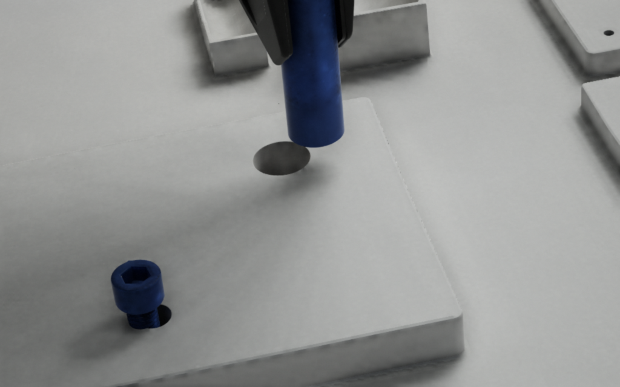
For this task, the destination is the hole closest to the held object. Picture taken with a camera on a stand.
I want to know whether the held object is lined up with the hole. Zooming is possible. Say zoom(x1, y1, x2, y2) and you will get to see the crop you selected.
zoom(170, 0, 430, 260)
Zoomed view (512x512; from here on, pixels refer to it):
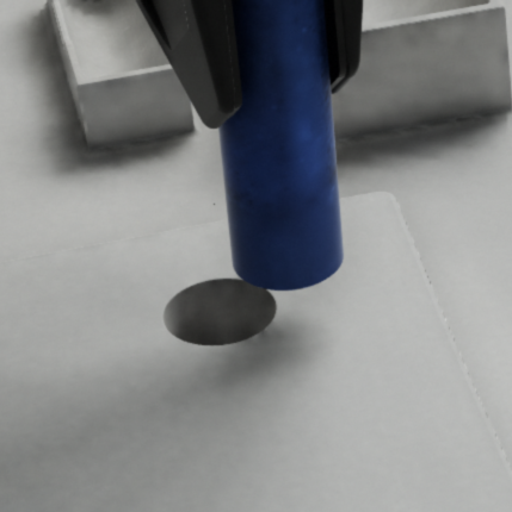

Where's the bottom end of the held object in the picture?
(288,261)

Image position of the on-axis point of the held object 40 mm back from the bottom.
(266,18)

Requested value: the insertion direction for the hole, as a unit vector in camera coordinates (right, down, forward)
[0.10, 0.80, 0.59]

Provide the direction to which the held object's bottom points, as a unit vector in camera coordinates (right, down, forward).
[0.08, 0.80, 0.60]

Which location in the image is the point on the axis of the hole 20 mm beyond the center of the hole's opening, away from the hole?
(203,196)

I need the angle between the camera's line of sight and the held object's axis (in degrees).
55.7°

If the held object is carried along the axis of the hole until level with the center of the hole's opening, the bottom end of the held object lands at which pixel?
(294,316)

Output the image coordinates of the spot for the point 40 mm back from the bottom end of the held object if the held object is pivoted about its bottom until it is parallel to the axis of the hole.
(259,18)

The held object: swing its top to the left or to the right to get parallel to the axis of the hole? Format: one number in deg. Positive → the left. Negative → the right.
1.3

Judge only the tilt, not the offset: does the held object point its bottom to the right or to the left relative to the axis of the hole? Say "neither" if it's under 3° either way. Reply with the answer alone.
neither

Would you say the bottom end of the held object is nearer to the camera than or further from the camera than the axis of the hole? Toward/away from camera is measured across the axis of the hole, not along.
nearer

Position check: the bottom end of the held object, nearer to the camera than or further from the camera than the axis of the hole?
nearer
